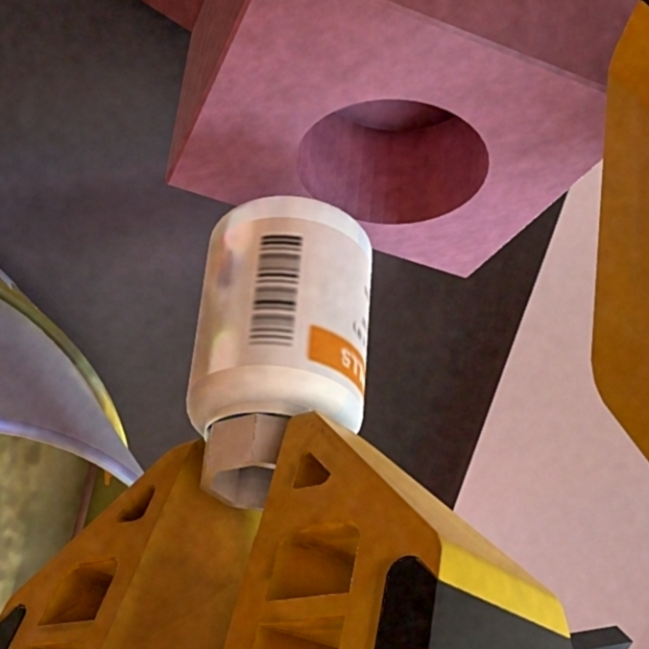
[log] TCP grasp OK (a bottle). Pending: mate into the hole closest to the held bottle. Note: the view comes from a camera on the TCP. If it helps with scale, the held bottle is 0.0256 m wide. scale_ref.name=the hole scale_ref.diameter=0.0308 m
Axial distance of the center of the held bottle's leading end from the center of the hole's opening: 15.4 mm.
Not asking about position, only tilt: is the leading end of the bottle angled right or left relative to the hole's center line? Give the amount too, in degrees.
1° left

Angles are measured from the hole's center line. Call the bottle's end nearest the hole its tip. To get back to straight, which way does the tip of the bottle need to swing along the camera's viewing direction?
Toward the camera

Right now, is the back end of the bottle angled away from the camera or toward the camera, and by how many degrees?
Toward the camera, 4 degrees

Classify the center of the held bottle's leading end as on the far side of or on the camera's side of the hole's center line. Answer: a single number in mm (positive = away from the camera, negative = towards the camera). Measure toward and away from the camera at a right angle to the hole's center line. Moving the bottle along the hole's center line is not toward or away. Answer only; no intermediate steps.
1.5
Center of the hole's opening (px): [390, 167]
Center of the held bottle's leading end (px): [290, 246]
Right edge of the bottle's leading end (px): [372, 251]
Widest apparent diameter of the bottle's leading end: 161 px
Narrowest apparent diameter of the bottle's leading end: 100 px
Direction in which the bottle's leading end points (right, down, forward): [0.11, -0.91, 0.41]
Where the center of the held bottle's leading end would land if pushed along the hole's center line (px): [300, 166]
